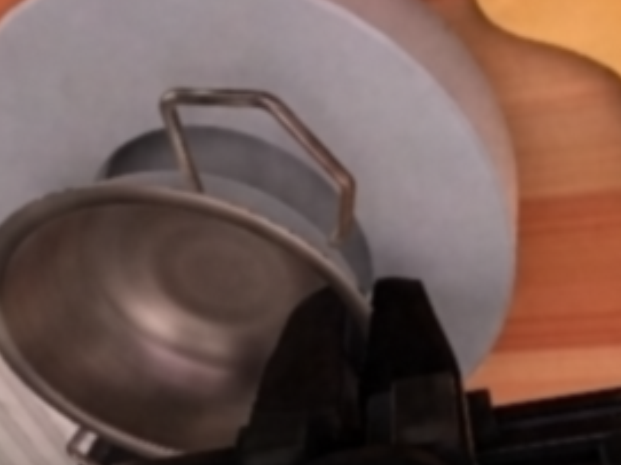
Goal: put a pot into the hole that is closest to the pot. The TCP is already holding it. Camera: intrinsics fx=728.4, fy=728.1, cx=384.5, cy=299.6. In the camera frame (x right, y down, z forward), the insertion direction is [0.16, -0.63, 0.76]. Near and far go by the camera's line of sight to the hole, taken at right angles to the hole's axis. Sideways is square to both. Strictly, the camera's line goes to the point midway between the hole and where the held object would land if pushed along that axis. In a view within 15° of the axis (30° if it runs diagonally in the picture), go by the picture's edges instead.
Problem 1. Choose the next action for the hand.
Tilt the pot's tail end 4° left and 2° towards the camera, pivoting on its leading end. Shift the pot 0.7 mm away from the camera. Then slide it straight in.
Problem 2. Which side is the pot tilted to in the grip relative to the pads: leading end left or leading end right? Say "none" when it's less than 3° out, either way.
Right
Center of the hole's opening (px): (229, 260)
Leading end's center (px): (222, 272)
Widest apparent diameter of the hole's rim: 303 px
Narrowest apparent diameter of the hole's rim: 220 px
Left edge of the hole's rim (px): (89, 187)
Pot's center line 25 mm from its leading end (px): (193, 343)
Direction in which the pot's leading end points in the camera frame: [0.11, -0.69, 0.72]
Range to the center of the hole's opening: 19.8 cm
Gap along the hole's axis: 6.0 mm
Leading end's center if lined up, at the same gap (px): (221, 274)
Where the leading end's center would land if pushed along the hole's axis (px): (229, 258)
